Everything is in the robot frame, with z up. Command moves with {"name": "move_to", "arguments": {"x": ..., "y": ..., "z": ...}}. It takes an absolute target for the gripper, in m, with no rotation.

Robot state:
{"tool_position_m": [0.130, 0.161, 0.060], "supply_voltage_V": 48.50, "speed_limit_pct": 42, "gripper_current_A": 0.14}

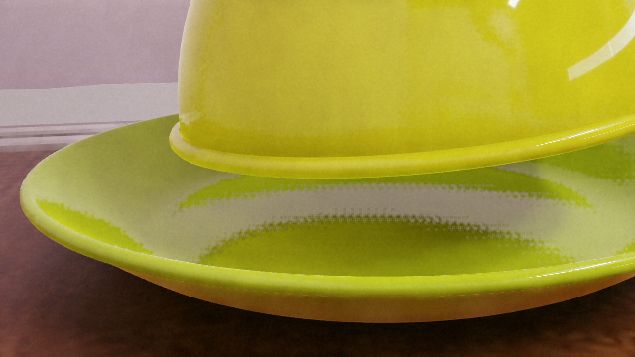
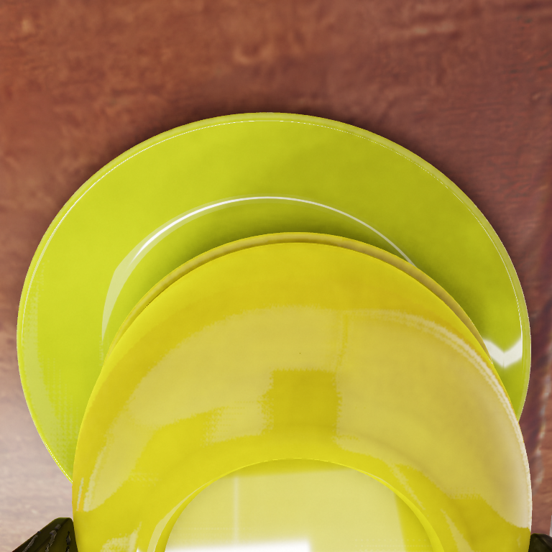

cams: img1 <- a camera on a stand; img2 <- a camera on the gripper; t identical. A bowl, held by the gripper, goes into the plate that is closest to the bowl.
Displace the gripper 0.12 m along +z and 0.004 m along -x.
{"name": "move_to", "arguments": {"x": 0.126, "y": 0.161, "z": 0.180}}

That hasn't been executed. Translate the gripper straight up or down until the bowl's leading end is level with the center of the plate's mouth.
{"name": "move_to", "arguments": {"x": 0.130, "y": 0.161, "z": 0.052}}
